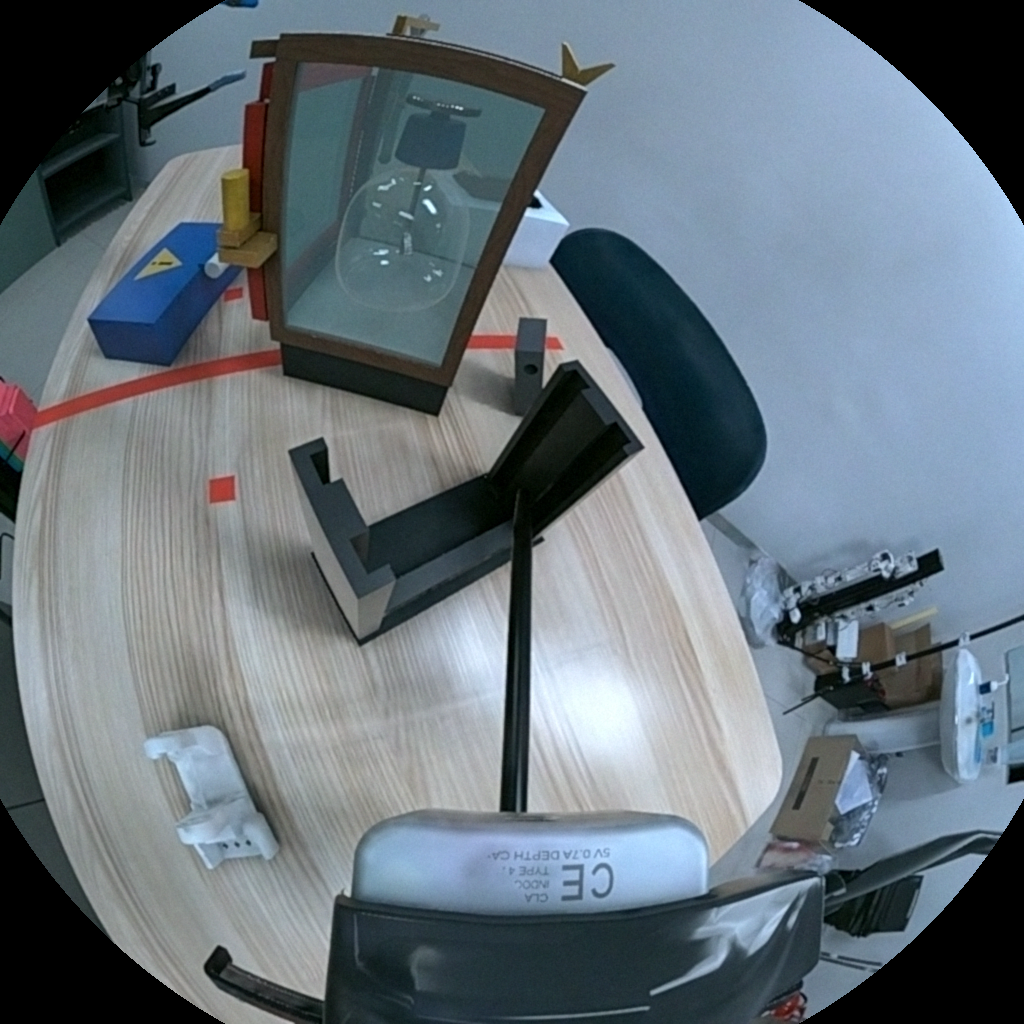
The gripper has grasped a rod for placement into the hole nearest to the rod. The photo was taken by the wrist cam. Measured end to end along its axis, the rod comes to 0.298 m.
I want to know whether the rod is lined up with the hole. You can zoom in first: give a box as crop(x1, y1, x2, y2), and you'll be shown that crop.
crop(360, 310, 650, 600)
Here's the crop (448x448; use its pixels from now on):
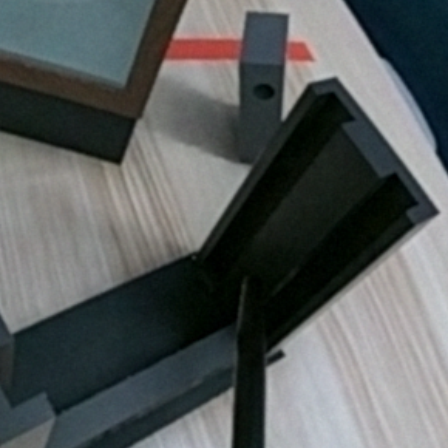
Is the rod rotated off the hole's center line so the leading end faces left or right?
Left
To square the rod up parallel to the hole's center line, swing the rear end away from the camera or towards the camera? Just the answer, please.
Away
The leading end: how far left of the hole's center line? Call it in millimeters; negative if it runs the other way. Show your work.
Leading end at (252, 278), hole at (263, 92)
Gap along the axis ≈ 101.7 mm
Pushed straight in, it lands at (271, 101)
Its miss has a component of 8.2 px right
Scale that way ≈ 2.05 px/mm
Offset = 8.2 / 2.05 = 4.0 mm
So: -4.0
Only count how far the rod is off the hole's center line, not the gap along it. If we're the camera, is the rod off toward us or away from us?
away from us
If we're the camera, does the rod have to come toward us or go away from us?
toward us
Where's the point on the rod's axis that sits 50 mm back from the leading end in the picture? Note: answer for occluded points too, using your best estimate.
(250, 382)
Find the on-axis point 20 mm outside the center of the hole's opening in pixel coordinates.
(260, 120)
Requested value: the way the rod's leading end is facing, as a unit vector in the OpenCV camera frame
[0.04, -0.76, 0.65]
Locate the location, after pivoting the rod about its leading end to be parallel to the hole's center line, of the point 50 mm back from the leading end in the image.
(240, 396)
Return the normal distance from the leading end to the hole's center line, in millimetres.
6.9 mm
